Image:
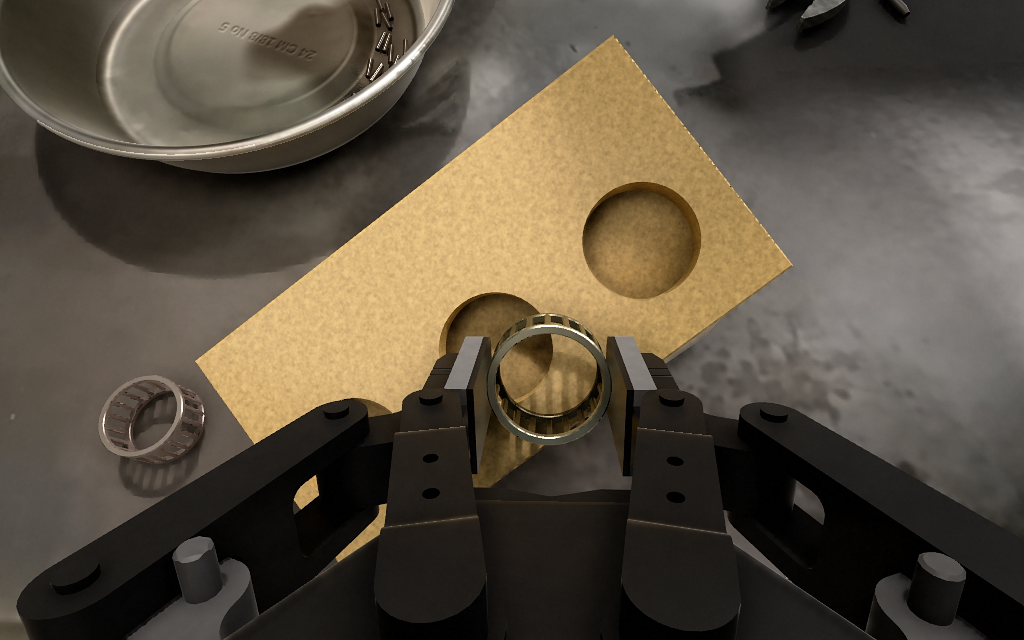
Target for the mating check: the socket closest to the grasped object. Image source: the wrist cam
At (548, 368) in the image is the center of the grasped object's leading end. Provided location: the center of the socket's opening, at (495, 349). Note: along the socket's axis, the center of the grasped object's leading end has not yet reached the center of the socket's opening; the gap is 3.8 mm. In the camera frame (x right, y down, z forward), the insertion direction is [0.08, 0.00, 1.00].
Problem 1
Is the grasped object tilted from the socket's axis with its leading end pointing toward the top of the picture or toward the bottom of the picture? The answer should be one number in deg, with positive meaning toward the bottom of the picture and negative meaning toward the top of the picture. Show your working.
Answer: Leading end at (548, 368)
10 mm back along its center line: (548, 377)
If it were straight, that would be at (547, 371)
The difference has a component of 6.7 px toward the bottom of the picture
At about 3.58 px/mm, that's 6.7 / 3.58 = 1.9 mm
Its back end leans asin(1.9 / 10) = 11° that way, so its leading end points toward the top of the picture
Answer: -11
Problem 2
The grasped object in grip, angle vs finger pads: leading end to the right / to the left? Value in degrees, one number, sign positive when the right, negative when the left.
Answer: 0
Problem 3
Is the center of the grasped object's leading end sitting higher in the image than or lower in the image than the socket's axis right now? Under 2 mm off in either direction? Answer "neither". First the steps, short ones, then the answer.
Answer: Leading end at (548, 368), socket at (495, 349)
Gap along the axis ≈ 3.8 mm
Pushed straight in, it lands at (548, 366)
Its miss has a component of 17.1 px toward the bottom of the picture
Scale that way ≈ 3.28 px/mm
Offset = 17.1 / 3.28 = 5.2 mm
Answer: Lower
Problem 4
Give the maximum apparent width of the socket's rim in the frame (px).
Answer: 115
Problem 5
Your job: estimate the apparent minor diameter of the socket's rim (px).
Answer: 113
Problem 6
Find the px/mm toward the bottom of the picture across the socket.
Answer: 3.3
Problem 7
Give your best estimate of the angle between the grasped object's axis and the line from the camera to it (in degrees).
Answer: 16
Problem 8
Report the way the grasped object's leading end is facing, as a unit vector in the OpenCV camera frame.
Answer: [0.06, -0.19, 0.98]
